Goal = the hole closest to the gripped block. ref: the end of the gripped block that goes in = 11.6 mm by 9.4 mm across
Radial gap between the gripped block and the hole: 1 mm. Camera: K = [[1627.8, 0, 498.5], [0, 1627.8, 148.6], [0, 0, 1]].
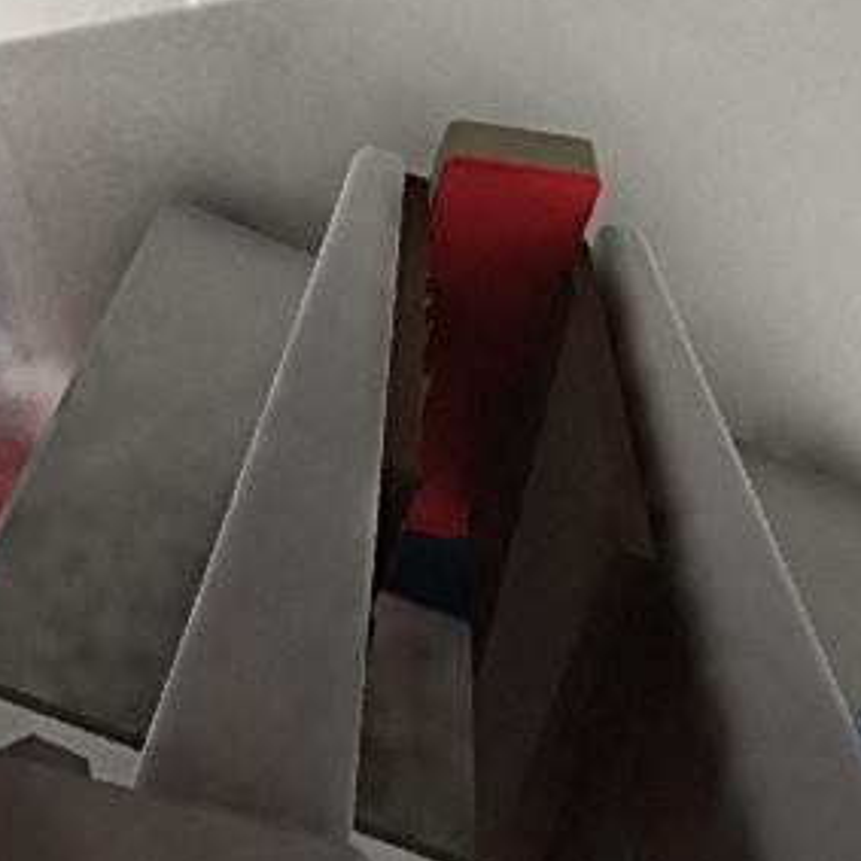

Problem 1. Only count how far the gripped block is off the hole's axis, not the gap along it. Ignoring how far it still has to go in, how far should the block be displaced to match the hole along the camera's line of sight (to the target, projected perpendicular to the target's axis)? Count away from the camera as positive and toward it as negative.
-1.8 mm
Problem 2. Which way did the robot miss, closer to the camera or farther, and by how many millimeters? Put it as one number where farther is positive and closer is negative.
+1.8 mm
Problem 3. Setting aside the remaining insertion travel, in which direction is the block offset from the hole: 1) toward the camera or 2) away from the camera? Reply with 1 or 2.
2
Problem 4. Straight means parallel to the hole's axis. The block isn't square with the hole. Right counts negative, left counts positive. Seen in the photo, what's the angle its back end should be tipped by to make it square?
-7.2°
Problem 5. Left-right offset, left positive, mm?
4.6 mm
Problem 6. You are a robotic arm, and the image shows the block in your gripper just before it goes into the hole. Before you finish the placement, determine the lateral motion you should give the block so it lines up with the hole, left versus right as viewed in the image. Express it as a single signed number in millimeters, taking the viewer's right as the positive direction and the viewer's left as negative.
+4.6 mm
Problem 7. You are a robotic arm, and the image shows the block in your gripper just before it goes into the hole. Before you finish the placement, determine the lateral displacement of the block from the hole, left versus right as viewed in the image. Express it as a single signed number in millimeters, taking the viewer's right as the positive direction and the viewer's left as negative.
-4.6 mm
